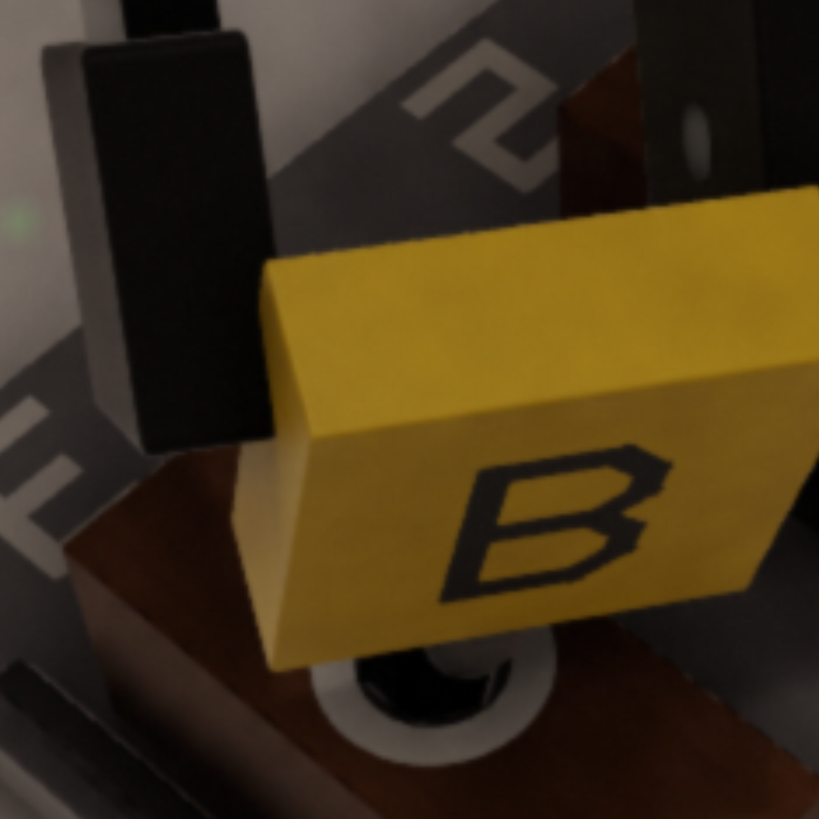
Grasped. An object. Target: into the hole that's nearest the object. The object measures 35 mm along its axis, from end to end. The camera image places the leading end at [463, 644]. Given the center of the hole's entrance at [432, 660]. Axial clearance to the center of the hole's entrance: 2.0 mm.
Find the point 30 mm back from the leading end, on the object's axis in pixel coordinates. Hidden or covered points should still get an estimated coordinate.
[556, 365]
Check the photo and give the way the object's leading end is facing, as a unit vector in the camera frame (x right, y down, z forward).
[-0.17, 0.34, 0.92]
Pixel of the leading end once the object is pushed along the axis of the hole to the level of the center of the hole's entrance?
[465, 664]
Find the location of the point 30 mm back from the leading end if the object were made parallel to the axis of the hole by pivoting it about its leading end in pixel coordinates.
[429, 281]
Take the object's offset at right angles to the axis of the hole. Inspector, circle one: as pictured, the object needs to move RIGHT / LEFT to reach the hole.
Left
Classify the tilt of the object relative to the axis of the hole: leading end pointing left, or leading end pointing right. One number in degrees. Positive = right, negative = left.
-10
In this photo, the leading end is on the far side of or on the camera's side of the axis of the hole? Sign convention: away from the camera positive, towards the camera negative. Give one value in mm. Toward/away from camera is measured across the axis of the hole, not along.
-0.5
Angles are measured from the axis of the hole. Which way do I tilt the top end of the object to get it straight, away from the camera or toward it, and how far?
Away from the camera, 10 degrees
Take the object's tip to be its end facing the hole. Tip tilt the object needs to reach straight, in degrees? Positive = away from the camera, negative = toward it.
-10°
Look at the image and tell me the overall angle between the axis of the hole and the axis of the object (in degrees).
14°
